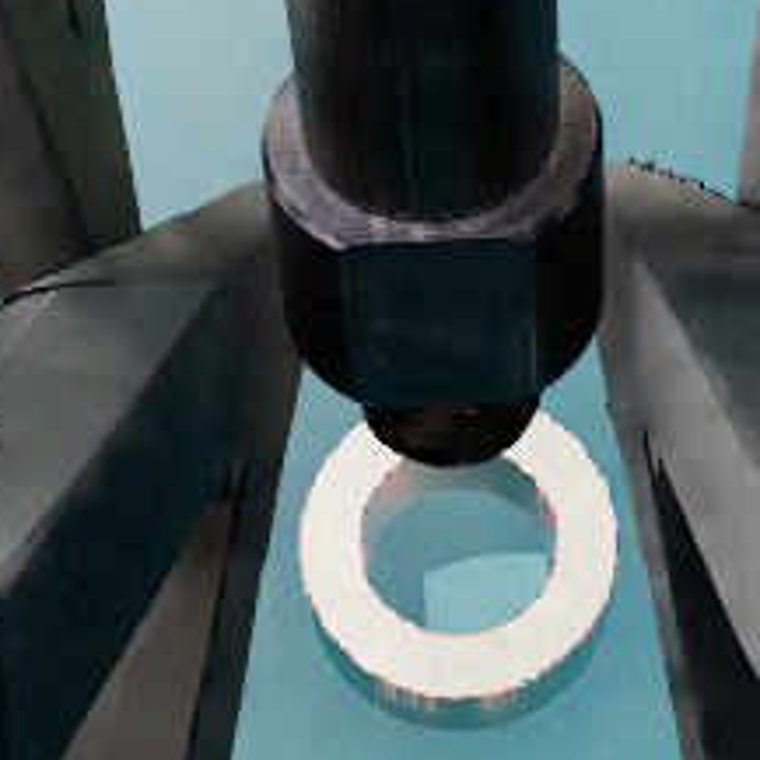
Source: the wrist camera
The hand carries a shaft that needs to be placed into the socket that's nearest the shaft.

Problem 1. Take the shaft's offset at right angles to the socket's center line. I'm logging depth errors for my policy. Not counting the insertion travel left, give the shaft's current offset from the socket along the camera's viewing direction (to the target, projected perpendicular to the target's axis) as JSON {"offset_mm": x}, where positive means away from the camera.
{"offset_mm": -2.4}
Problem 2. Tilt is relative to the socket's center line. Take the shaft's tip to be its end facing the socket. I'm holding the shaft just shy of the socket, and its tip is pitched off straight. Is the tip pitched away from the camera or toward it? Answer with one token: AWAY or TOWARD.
TOWARD
